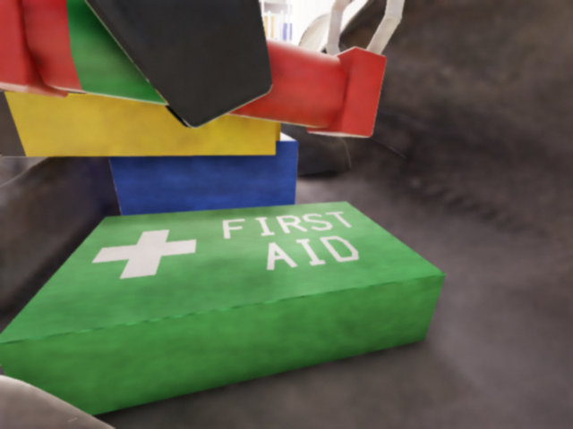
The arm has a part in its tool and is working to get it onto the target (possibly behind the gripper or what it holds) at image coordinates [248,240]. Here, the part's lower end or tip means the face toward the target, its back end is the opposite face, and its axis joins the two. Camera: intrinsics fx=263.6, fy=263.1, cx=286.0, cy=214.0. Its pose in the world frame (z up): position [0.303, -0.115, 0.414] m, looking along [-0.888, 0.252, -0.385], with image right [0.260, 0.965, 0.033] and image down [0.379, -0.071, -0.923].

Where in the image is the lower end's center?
(212, 117)
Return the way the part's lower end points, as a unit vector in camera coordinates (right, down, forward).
[-0.11, 0.96, 0.26]
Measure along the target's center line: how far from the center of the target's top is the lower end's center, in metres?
0.0366 m
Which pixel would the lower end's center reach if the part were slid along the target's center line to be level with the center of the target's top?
(221, 240)
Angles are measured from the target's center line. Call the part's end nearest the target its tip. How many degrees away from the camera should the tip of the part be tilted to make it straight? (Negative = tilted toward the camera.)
6.2°
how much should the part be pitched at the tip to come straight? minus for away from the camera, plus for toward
-6.2°
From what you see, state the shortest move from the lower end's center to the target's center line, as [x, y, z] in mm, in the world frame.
[2.1, 8.3, 0.0]
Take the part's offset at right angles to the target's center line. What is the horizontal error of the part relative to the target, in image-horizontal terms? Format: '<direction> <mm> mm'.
left 8.4 mm
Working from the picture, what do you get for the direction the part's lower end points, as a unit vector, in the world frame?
[0.10, -0.11, -0.99]
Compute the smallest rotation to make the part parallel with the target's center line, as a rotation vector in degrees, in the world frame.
[6, 6, 0]
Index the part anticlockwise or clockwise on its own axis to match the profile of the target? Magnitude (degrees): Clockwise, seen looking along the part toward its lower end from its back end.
clockwise, 7.8 degrees
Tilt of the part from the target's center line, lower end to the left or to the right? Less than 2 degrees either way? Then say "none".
left
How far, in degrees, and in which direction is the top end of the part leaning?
6.0° to the right
